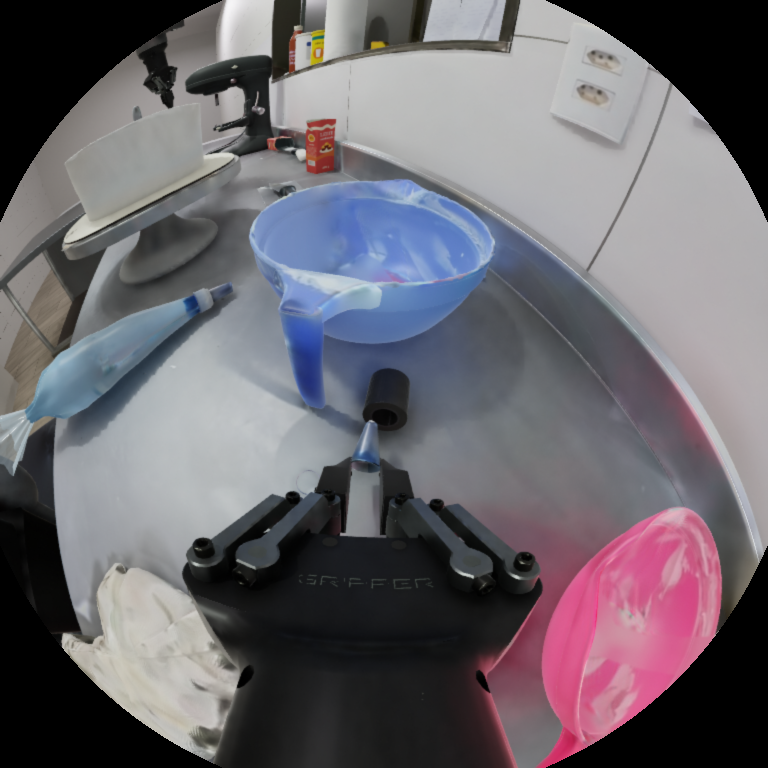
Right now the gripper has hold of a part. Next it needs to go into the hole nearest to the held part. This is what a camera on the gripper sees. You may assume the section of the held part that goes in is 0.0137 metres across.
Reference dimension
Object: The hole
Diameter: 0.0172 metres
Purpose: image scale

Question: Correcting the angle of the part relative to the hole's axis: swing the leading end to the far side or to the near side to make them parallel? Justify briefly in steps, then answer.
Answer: If it were straight, the part would be seen about 52° from end-on
It's seen about 60° from end-on
Its tail end leans 60 - 52 = 8° to the far side, so its leading end points to the near side
Answer: Far side
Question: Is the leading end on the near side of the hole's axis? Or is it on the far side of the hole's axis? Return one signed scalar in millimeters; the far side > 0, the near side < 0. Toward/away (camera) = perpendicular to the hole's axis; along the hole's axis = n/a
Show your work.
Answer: Leading end at [372, 421], hole at [384, 417]
Gap along the axis ≈ 10.5 mm
Pushed straight in, it lands at [374, 409]
Its miss has a component of 6.8 px to the near side
Scale that way ≈ 0.98 px/mm
Offset = 6.8 / 0.98 = 6.9 mm
Answer: -6.9
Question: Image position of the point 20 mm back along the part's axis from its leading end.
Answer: [367, 450]
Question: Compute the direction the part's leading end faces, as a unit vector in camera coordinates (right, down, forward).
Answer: [0.12, -0.78, 0.61]
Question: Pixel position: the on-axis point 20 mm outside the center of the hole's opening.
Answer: [380, 442]
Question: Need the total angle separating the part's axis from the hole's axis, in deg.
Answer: 8
